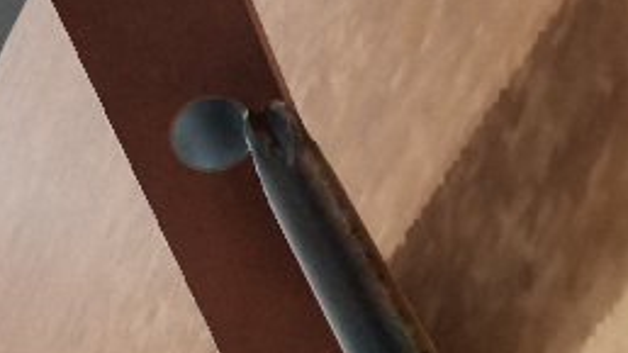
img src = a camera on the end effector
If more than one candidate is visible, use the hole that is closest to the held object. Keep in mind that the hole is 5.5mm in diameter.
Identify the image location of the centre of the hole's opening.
(212, 133)

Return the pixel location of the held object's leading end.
(265, 117)

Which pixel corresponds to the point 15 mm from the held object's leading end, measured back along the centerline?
(326, 232)

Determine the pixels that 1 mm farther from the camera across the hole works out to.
12.5

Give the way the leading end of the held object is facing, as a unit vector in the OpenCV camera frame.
[-0.38, -0.54, 0.75]

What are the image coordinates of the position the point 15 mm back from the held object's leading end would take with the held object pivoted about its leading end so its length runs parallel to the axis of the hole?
(301, 224)

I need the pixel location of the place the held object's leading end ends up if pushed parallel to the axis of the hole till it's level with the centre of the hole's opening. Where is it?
(260, 104)

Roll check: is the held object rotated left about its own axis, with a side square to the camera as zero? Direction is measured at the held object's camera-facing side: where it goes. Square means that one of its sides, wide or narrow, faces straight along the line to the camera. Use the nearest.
no

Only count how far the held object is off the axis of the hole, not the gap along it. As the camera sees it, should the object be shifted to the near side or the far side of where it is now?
the far side

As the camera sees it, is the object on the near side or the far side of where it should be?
the near side

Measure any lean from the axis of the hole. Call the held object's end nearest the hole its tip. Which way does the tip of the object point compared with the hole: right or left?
Left

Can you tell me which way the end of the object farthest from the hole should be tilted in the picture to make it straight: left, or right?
Left

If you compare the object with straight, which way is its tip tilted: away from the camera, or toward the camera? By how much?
Toward the camera, 4.6 degrees

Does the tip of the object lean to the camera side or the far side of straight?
It leans to the camera side, by 4.6°.

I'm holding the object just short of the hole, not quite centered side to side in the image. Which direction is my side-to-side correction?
Leftward.

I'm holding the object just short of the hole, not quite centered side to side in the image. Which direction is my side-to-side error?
Rightward.
